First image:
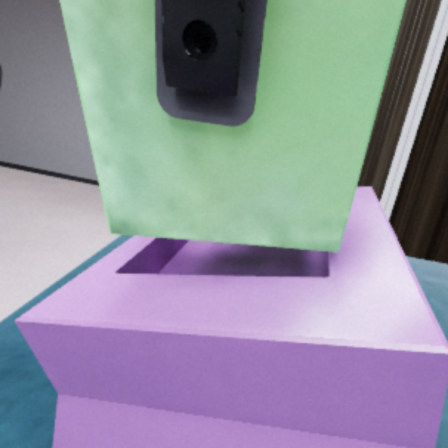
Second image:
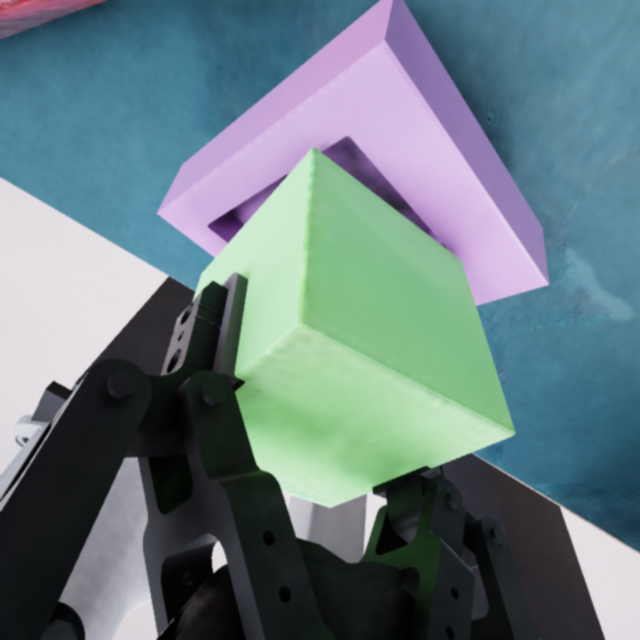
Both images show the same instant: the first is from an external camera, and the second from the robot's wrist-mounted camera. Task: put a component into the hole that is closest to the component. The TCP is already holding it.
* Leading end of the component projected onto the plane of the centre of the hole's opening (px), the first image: (240, 227)
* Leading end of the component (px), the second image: (327, 267)
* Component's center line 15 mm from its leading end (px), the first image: (237, 168)
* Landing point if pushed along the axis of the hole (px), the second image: (332, 247)
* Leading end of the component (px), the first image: (236, 204)
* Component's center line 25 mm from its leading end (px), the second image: (325, 316)
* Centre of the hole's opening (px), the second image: (333, 247)
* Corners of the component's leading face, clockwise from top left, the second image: (314, 142), (462, 260), (336, 349), (200, 273)
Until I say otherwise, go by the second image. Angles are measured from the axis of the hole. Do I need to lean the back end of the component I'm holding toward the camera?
No.
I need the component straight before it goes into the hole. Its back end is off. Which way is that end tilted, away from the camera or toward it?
Toward the camera.
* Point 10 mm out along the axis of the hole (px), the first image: (236, 205)
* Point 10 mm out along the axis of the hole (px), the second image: (329, 267)
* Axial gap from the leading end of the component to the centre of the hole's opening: 1.0 cm
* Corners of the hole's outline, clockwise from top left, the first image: (110, 273), (197, 203), (328, 196), (328, 277)
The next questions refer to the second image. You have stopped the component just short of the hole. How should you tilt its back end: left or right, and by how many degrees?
Left, 6°
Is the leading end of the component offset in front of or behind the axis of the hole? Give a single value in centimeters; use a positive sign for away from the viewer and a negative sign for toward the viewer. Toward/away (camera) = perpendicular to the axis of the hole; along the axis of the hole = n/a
0.0
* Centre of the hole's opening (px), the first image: (240, 227)
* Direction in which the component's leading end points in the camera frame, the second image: [0.04, -0.74, 0.67]
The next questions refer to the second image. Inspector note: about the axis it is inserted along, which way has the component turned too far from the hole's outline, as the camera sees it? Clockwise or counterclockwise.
counterclockwise
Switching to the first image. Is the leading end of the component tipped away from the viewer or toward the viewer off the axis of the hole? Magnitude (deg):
Away, 3 deg
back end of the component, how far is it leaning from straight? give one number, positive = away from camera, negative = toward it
-3°
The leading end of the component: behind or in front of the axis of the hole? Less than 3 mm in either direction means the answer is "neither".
neither
